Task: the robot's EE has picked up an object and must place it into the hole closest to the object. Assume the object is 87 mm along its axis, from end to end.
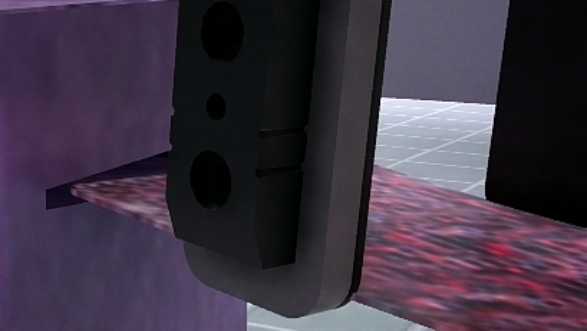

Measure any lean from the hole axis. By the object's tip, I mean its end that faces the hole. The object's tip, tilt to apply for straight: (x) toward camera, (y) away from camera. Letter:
x
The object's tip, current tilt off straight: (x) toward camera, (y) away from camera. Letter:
y
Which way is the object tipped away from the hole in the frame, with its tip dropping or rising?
rising
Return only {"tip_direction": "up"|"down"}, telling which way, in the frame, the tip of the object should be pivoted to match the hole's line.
{"tip_direction": "down"}
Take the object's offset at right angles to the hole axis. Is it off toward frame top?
Yes
